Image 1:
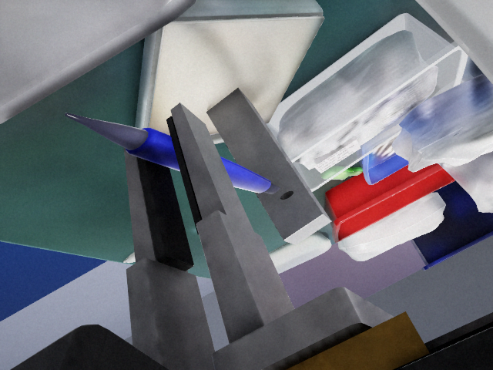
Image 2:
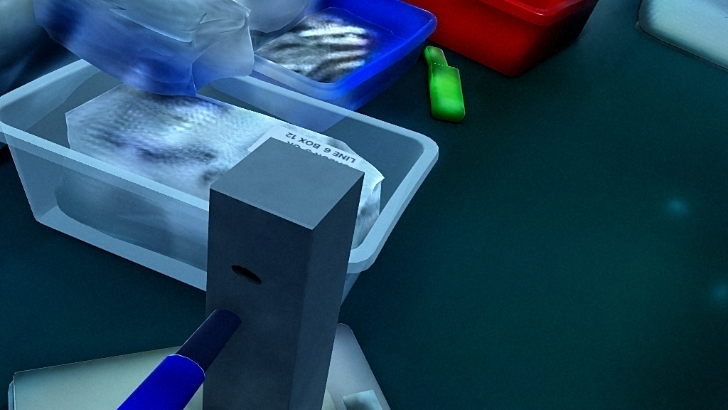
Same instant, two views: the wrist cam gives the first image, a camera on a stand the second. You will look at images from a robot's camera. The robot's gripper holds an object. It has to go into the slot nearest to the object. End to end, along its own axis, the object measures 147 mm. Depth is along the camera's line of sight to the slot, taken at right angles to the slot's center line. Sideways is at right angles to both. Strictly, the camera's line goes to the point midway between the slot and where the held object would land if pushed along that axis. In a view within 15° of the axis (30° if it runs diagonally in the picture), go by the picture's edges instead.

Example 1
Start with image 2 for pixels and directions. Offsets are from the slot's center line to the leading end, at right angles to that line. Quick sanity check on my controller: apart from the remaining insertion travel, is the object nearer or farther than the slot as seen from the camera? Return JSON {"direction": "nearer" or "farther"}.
{"direction": "farther"}

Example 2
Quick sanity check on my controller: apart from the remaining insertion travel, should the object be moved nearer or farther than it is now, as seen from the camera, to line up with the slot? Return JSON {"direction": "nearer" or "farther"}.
{"direction": "nearer"}

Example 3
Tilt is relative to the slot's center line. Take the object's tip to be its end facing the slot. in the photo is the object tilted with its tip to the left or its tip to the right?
left

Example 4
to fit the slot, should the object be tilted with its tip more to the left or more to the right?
right

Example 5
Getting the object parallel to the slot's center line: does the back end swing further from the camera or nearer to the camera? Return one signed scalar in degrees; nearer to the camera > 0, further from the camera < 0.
-5

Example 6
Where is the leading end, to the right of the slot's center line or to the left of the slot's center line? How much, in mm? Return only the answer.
Right, 3.6 mm

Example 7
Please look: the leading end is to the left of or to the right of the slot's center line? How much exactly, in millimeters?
Right, 3.6 mm
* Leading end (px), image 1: [275, 190]
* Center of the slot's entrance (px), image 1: [286, 195]
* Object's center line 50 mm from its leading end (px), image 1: [240, 177]
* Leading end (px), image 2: [232, 311]
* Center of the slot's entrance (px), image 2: [246, 274]
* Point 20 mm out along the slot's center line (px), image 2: [198, 325]
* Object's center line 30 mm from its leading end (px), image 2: [159, 398]
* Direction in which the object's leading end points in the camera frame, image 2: [0.33, -0.46, 0.83]
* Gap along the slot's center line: 10.2 mm
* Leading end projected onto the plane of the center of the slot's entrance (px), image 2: [255, 286]
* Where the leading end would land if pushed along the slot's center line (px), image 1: [281, 194]

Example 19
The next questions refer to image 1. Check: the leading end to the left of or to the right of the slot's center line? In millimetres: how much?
Left, 3.6 mm

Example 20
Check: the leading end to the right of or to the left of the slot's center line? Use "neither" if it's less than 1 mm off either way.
Left
